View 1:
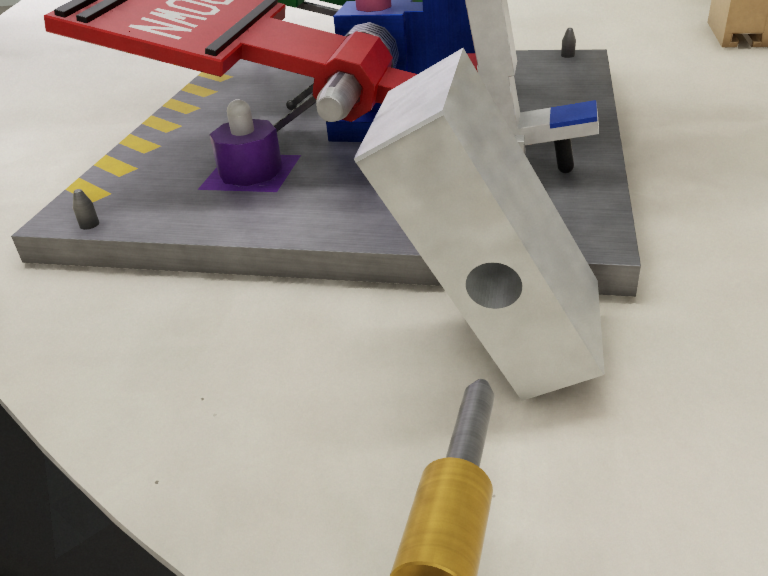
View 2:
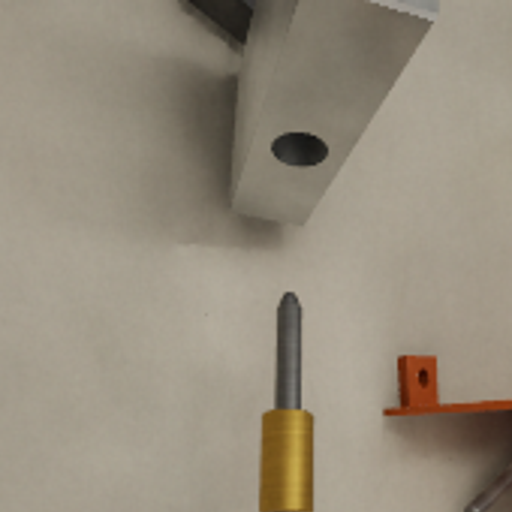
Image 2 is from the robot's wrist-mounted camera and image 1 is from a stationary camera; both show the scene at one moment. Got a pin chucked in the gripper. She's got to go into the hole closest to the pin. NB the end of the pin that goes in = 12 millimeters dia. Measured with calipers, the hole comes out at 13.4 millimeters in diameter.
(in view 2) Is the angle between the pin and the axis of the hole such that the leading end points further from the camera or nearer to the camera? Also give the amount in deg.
Further, 8 degrees

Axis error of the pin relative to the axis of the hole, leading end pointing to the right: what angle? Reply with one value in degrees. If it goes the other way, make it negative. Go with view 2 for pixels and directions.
-3

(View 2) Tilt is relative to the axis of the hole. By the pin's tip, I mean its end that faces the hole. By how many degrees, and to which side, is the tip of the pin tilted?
3° to the left

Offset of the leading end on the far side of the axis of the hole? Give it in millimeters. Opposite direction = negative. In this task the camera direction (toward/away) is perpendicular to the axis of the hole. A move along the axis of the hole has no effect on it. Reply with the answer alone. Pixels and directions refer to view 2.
0

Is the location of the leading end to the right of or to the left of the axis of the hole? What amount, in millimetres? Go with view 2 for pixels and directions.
0 mm
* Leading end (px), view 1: (482, 384)
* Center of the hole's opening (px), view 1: (493, 286)
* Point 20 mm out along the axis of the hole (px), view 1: (487, 339)
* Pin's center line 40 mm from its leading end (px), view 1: (444, 533)
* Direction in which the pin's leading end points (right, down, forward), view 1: [0.26, -0.45, 0.85]
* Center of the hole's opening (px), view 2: (299, 150)
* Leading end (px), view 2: (289, 294)
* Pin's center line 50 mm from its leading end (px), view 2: (286, 507)
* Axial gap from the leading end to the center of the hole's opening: 34 mm
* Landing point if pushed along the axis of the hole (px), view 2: (300, 150)
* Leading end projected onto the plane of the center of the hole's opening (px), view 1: (494, 286)
